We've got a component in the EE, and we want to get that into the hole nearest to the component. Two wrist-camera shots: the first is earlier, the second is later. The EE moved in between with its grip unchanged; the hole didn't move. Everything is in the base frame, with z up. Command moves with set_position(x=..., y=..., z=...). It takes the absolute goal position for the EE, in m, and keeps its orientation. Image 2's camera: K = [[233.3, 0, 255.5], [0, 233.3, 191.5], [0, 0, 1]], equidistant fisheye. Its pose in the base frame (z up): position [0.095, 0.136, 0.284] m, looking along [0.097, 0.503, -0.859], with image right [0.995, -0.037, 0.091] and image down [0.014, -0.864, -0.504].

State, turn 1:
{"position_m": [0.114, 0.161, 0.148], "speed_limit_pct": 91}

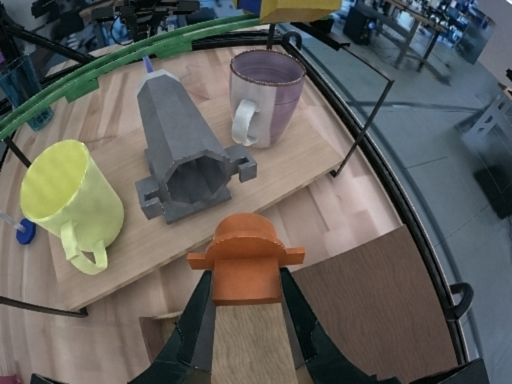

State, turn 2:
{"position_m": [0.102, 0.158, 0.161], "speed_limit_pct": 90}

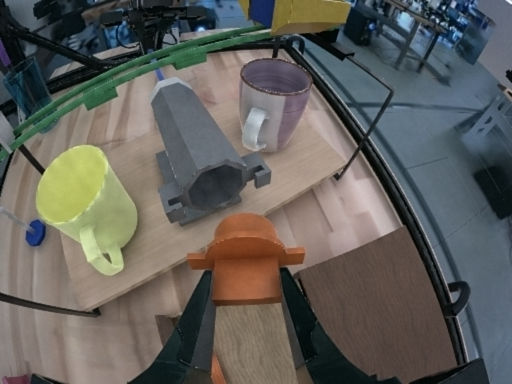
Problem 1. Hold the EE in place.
set_position(x=0.102, y=0.158, z=0.161)

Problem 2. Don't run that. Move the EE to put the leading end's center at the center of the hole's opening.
set_position(x=0.083, y=0.193, z=0.156)
